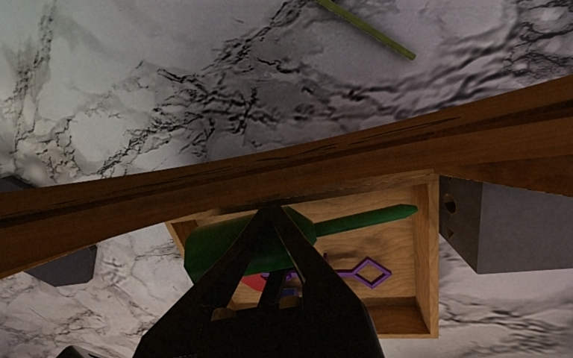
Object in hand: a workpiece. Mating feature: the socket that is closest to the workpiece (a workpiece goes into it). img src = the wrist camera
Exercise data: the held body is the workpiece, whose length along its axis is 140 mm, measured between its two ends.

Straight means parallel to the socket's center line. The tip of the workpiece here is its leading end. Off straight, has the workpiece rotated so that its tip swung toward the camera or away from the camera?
Away from the camera

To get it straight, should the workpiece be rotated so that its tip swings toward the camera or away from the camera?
Toward the camera

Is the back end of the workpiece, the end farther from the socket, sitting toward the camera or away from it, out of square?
Toward the camera

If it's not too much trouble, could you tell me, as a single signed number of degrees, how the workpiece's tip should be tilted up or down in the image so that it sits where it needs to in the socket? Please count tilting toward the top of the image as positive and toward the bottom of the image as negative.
-5°

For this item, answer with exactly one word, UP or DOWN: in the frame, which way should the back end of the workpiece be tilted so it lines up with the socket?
UP

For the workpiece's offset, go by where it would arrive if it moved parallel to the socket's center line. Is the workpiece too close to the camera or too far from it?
Too close

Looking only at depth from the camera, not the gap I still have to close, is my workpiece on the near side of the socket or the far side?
It's on the near side.

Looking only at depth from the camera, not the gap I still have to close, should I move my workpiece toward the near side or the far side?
Toward the far side.
